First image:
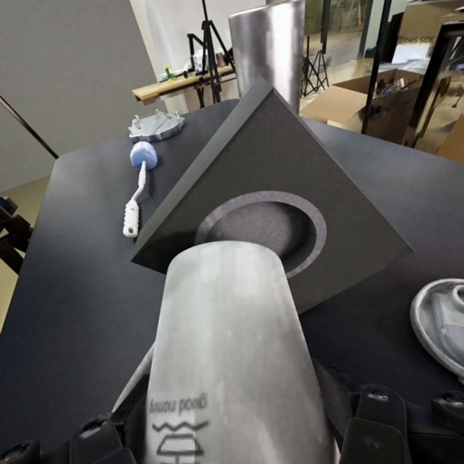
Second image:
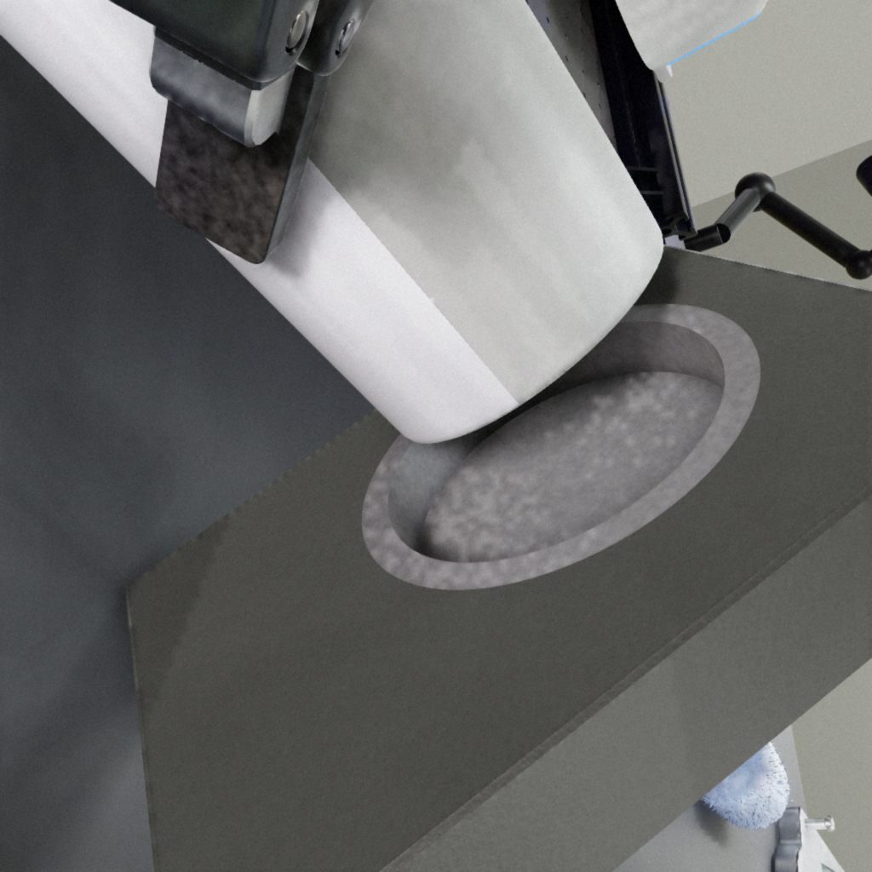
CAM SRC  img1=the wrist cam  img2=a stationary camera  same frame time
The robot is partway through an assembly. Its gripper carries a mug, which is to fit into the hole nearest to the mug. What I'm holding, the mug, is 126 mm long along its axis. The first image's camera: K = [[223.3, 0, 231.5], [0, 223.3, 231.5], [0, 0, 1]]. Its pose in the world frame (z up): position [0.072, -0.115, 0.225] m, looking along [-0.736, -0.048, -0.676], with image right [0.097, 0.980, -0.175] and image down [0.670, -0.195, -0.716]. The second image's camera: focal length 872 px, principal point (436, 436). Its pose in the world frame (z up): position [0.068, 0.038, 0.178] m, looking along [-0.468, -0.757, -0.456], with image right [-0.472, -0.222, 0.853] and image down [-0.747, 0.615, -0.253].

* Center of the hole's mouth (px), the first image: (260, 248)
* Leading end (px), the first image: (225, 269)
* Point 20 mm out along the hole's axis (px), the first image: (267, 272)
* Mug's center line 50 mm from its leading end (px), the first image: (232, 358)
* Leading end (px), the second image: (528, 335)
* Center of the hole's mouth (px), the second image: (544, 429)
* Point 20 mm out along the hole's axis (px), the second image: (502, 353)
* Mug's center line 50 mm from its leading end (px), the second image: (384, 155)
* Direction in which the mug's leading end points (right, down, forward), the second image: [0.63, 0.71, 0.33]
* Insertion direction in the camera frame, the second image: [0.47, 0.75, 0.47]
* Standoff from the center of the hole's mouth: 9.3 mm
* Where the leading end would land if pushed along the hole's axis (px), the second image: (545, 367)
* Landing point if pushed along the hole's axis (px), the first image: (224, 258)
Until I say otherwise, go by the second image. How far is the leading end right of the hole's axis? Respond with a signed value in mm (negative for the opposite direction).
6.5
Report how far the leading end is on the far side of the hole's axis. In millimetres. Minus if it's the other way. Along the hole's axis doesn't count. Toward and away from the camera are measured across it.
24.2
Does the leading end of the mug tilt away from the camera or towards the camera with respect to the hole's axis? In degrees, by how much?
Towards, 7.3°
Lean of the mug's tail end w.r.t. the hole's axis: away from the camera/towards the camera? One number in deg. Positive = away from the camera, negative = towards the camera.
7.3
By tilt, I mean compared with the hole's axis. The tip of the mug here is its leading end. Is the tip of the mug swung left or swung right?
It's swung right.
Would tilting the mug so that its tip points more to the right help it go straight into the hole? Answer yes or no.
no
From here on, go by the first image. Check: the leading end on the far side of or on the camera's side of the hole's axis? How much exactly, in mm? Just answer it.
Far side, 4.0 mm
